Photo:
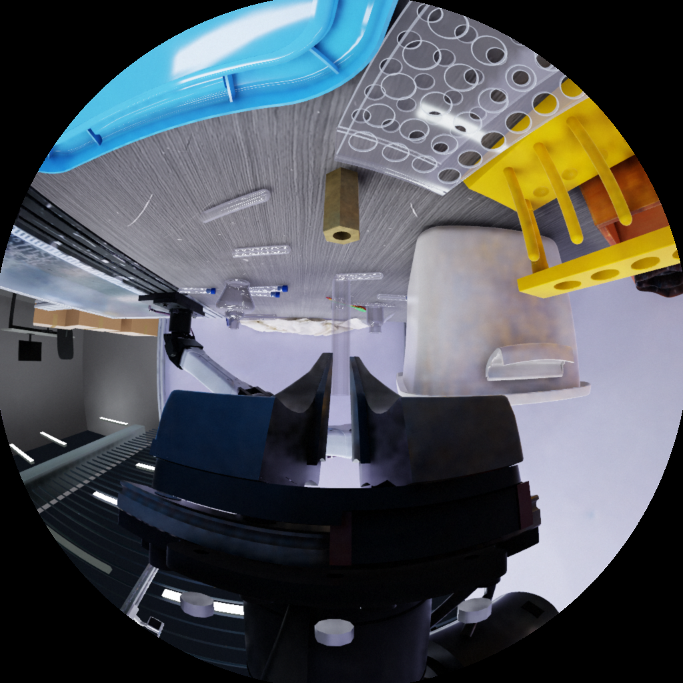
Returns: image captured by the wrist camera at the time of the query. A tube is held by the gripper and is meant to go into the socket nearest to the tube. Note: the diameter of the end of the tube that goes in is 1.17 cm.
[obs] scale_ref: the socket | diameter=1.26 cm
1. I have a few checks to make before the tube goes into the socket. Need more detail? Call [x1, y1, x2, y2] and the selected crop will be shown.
[280, 190, 440, 350]
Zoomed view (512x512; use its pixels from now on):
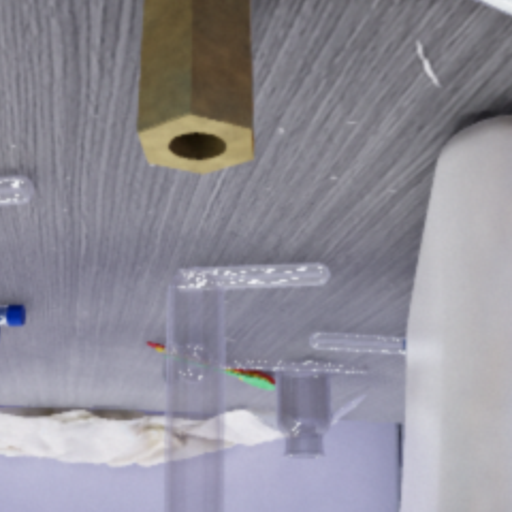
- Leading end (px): x=196, y=268
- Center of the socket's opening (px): x=197, y=146
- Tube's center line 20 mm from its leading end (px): x=195, y=361
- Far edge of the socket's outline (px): x=197, y=159
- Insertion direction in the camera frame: [0.01, -1.00, 0.07]
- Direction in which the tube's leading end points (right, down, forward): [0.01, -0.99, 0.11]
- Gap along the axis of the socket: 29.0 mm
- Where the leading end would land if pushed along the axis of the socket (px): x=198, y=147

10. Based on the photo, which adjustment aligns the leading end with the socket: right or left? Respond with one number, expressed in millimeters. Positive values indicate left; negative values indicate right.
0.2

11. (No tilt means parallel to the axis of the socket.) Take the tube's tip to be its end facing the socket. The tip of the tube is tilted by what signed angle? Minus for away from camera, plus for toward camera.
-2.6°

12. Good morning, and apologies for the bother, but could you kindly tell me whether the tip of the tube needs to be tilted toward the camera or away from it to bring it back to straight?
Toward

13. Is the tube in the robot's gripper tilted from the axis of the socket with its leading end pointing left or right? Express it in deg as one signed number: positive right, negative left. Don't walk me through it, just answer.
-0.1
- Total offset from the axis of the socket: 0.5 mm
